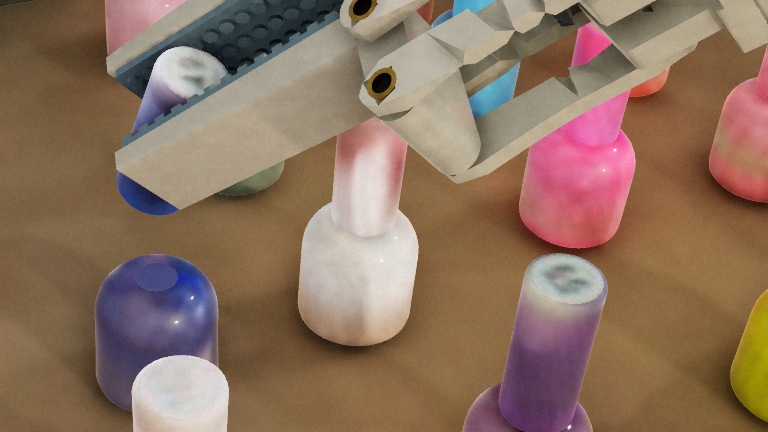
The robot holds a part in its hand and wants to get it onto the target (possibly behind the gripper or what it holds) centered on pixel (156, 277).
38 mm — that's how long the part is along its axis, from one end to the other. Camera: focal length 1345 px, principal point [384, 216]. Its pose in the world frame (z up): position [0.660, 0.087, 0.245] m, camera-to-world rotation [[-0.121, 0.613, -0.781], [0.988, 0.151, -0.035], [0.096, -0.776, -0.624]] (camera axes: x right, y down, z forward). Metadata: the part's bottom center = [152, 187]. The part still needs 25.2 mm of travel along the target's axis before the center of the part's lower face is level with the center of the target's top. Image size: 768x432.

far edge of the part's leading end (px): [154, 158]
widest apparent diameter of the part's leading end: 76 px
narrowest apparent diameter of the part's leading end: 57 px
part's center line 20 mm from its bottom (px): [174, 130]
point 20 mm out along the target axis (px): [155, 210]
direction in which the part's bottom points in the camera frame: [-0.35, 0.59, 0.72]
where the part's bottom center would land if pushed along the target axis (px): [153, 272]
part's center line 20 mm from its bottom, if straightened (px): [151, 113]
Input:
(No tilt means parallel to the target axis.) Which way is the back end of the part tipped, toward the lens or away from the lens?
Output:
Toward the lens
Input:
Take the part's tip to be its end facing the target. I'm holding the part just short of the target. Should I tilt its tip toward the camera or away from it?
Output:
Toward the camera.
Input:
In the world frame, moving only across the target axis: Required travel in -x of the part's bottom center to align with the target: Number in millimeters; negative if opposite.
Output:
-1.5
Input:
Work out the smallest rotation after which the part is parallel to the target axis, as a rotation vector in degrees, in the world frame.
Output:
[17, -9, 0]
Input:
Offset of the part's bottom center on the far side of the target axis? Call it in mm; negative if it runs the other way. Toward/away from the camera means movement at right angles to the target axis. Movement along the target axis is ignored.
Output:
1.7
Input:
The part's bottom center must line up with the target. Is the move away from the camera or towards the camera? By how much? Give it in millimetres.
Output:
1.7 mm towards
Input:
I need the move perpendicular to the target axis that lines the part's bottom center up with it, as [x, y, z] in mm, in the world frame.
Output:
[1.5, 1.0, 0.0]
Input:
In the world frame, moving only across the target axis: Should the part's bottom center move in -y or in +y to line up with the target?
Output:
+y
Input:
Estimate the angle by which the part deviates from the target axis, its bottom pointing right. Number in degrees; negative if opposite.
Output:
-14
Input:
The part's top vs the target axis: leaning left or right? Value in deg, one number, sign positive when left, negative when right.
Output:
-14
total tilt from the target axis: 19°
